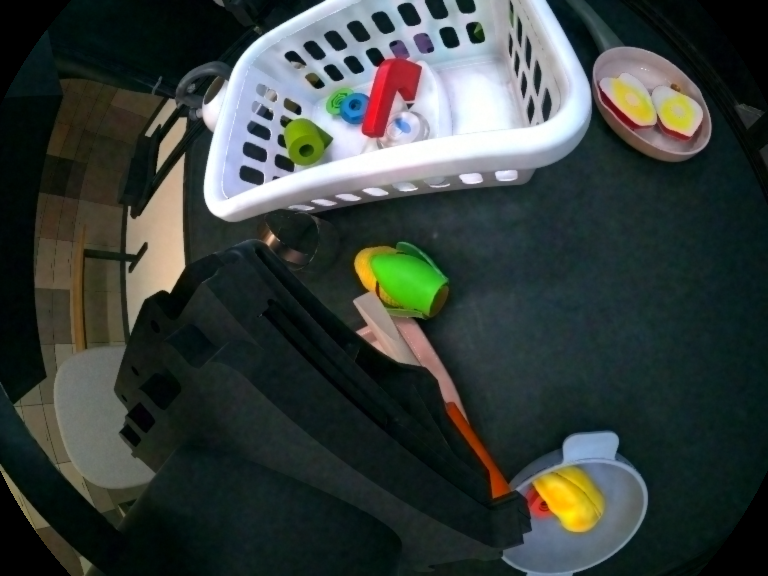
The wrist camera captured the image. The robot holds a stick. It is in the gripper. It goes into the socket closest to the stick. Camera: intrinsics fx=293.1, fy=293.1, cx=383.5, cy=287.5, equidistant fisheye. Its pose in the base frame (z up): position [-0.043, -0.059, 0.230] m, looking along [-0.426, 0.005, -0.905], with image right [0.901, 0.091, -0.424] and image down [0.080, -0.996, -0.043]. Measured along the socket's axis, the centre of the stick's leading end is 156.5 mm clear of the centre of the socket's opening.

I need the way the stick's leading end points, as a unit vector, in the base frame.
[-0.62, 0.77, 0.10]
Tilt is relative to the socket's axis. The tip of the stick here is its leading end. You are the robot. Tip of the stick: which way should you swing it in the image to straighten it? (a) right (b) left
a
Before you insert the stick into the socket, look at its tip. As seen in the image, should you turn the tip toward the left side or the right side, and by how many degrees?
The right side, 10 degrees
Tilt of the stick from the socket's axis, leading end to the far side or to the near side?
near side
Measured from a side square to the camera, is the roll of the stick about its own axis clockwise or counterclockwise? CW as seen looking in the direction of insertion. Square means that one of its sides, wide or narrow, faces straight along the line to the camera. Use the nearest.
clockwise
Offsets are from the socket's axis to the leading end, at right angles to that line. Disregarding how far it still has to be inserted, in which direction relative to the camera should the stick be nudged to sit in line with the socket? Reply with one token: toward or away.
toward
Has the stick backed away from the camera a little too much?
Yes
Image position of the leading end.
(362,295)
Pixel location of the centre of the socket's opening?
(306,150)
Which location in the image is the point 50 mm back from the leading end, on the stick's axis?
(413,373)
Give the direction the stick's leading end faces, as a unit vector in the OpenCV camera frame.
[-0.54, -0.83, 0.18]
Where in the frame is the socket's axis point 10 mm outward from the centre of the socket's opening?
(308,155)
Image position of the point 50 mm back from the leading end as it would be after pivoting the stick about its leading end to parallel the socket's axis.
(397,379)
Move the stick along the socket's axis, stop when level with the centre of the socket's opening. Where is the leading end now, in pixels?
(307,152)
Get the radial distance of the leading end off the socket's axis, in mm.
2.0 mm
